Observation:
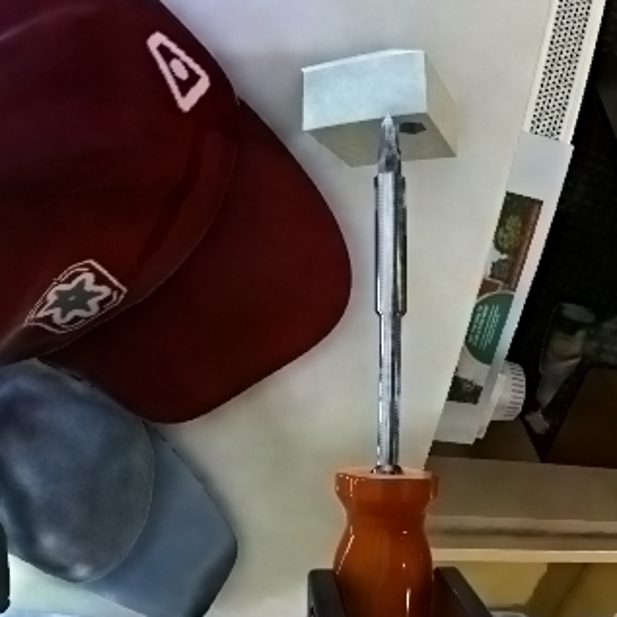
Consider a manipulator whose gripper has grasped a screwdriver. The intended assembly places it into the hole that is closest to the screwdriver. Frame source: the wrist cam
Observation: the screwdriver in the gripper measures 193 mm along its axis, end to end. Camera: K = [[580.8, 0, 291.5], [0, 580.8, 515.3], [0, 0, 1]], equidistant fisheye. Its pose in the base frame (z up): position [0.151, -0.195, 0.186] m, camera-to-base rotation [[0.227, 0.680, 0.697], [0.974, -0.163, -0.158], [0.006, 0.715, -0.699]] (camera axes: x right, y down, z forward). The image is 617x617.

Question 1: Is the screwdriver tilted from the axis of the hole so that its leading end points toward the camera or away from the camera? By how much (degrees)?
away, 0.4 degrees

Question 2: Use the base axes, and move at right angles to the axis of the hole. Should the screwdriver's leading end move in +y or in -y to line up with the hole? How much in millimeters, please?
+y, 7.5 mm

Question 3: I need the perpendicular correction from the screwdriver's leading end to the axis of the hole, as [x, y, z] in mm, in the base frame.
[10.4, 7.5, -12.5]

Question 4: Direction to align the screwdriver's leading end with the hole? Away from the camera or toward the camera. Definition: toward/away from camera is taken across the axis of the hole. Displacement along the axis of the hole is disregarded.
away

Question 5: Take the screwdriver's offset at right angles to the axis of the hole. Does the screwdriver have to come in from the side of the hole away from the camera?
No
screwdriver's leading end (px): [388, 114]
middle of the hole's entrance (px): [410, 128]
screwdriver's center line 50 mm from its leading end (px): [390, 270]
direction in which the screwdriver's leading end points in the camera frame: [0.01, -0.98, -0.21]
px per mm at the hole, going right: 3.1
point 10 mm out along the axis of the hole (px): [411, 154]
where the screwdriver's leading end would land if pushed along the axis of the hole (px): [387, 104]
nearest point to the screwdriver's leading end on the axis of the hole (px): [410, 137]
